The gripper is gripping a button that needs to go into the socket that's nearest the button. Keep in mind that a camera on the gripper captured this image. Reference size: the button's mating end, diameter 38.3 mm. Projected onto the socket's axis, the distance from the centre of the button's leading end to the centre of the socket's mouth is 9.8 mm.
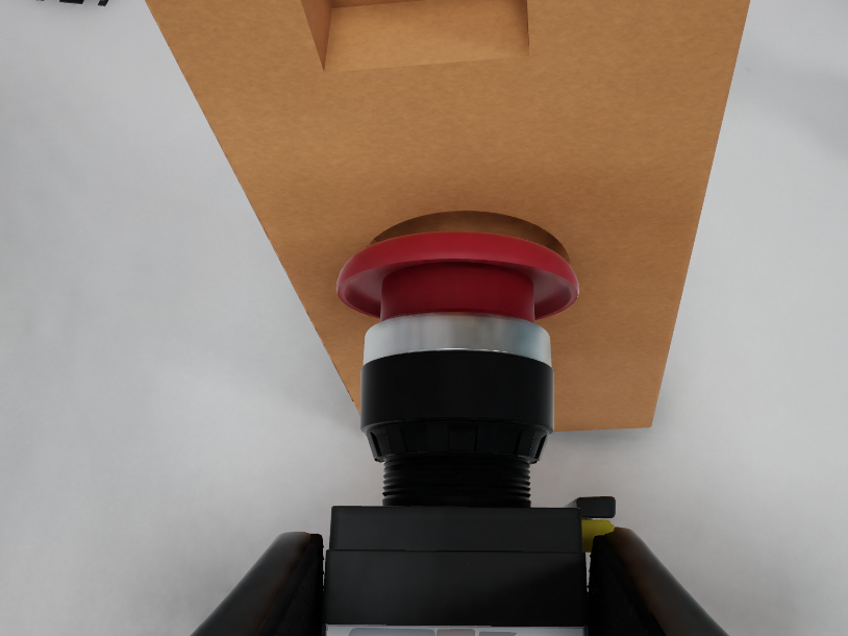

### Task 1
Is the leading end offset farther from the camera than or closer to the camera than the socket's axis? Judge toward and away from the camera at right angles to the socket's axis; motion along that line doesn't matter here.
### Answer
closer
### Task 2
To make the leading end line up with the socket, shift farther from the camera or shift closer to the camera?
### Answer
farther
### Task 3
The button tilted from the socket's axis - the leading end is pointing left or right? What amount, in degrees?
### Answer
right, 1°
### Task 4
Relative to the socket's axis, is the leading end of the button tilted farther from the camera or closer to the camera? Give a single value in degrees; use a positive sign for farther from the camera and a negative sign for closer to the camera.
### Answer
-14
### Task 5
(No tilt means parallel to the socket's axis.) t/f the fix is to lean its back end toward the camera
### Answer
true
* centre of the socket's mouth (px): [464, 273]
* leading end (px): [457, 262]
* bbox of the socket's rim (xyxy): [358, 210, 570, 324]
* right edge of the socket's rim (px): [569, 272]
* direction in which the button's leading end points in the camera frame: [0.01, -0.94, 0.35]
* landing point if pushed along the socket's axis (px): [457, 213]
